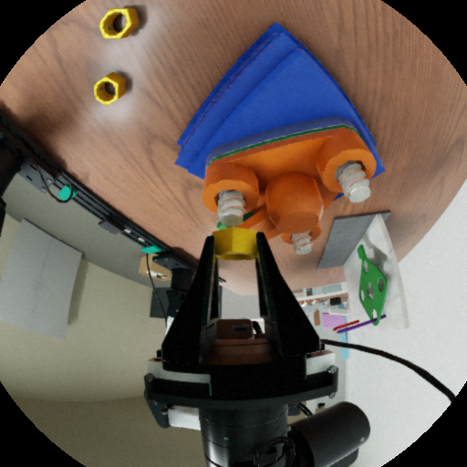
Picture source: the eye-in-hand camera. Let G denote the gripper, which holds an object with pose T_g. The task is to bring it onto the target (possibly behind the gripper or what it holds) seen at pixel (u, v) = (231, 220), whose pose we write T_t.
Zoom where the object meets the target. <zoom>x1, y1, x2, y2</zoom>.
<zoom>190, 190, 290, 290</zoom>
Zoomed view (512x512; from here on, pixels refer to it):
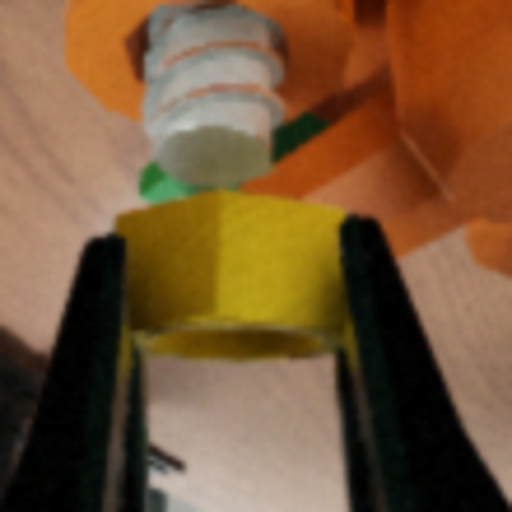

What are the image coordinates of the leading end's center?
(235, 228)

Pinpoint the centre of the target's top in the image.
(212, 158)

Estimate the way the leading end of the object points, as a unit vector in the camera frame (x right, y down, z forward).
[0.01, -0.95, 0.30]

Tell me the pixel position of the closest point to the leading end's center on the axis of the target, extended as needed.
(211, 214)

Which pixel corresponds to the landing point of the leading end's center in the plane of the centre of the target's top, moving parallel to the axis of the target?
(235, 173)

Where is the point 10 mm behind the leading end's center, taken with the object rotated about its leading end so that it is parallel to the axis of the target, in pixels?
(235, 295)

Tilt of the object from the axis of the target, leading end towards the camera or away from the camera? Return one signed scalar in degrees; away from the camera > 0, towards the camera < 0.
-12

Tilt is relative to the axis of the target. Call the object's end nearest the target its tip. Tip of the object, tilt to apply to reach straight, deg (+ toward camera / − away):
-12°

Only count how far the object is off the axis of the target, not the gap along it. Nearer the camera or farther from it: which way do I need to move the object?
Nearer the camera.

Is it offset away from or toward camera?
Away
